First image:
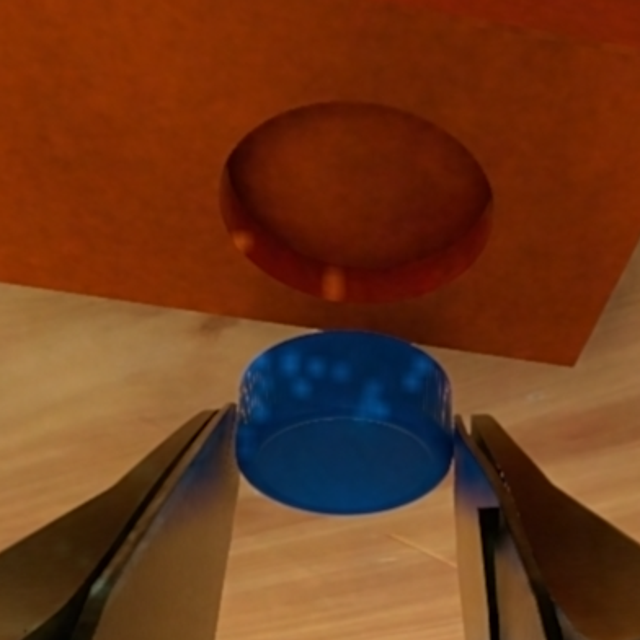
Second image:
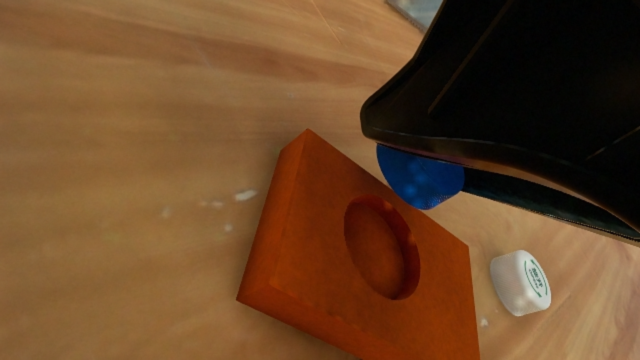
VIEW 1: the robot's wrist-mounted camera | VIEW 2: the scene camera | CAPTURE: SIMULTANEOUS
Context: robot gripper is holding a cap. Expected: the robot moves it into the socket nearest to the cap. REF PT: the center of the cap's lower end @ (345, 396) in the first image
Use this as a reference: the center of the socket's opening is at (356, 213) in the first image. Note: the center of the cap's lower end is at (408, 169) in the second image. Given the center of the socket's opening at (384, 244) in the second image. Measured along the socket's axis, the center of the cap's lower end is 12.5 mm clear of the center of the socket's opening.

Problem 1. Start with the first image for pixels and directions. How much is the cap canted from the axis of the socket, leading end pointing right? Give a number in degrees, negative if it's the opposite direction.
-4

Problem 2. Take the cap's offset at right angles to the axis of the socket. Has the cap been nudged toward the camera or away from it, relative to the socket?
Away from it

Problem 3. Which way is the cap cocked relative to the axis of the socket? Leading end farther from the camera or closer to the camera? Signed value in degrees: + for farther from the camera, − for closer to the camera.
0

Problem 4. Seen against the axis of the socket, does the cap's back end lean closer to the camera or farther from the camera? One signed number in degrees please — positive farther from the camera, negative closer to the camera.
0
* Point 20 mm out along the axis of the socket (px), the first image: (343, 330)
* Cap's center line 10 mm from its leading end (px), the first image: (344, 455)
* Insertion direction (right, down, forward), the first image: [0.05, -0.80, 0.60]
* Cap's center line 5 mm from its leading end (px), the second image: (419, 162)
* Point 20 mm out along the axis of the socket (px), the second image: (434, 222)
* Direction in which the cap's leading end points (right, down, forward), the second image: [-0.59, 0.46, 0.66]
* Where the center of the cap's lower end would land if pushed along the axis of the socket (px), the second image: (382, 185)
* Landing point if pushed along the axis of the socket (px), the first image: (352, 329)

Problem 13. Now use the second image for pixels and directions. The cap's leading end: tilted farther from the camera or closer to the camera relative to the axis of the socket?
Farther

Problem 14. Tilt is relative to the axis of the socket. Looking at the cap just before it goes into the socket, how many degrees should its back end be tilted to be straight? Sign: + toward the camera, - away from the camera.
-3°

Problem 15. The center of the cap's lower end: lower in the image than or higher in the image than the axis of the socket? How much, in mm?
Higher, 18.2 mm

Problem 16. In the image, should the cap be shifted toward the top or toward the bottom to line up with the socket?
Toward the bottom
